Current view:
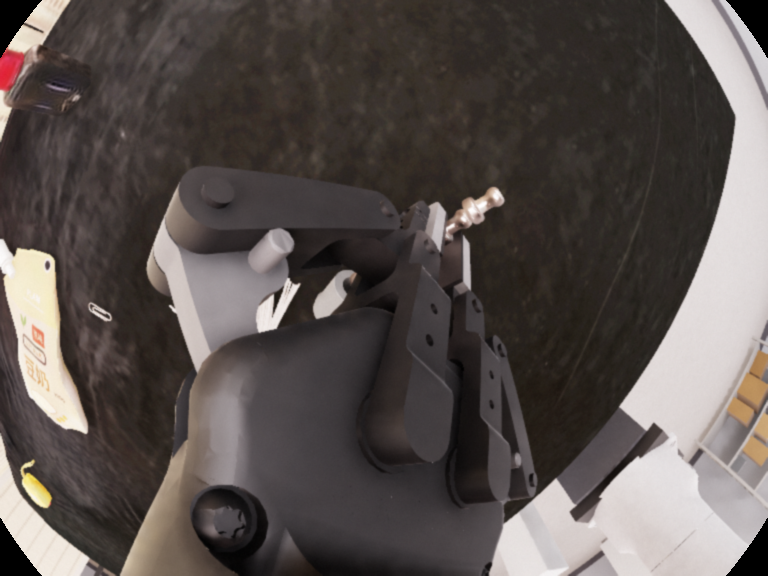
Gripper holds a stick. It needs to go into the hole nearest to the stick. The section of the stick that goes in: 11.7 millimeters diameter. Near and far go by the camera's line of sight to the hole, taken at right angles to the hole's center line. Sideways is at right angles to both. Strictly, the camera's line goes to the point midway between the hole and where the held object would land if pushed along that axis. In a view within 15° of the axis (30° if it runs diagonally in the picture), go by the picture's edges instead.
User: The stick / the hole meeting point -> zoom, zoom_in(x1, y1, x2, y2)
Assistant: zoom_in(310, 220, 410, 320)
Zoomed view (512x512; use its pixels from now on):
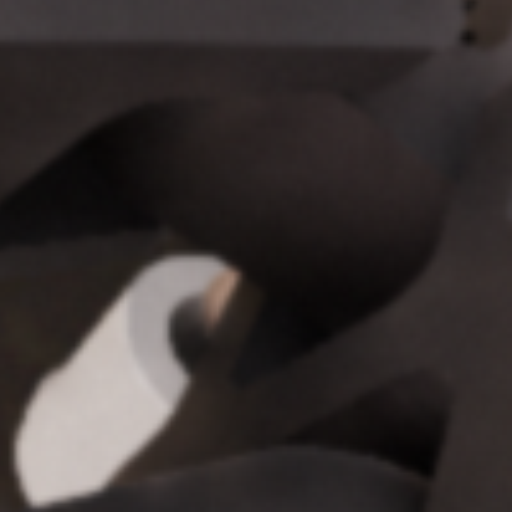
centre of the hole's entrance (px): (223,345)
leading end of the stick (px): (237,333)
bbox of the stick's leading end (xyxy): [195, 281, 278, 385]
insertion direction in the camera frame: [-0.54, 0.51, 0.67]
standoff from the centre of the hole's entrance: 2.4 mm
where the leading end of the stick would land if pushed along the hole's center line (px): (226,345)
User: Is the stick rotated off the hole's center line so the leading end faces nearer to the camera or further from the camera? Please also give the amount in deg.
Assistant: nearer, 11°
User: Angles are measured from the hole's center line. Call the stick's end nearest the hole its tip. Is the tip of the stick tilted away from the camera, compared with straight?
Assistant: No
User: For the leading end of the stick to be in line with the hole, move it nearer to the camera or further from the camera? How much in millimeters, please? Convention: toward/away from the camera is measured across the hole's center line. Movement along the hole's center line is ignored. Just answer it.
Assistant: nearer, 0.3 mm
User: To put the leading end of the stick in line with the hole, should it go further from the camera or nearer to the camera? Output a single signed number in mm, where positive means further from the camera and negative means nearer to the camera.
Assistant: -0.3
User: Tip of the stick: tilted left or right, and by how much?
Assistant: Left by 12°
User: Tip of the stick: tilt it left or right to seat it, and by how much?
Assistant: Right by 12°
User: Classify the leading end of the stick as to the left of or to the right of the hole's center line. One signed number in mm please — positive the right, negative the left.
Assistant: +0.1
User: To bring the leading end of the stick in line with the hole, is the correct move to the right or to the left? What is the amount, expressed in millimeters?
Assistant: left, 0.1 mm
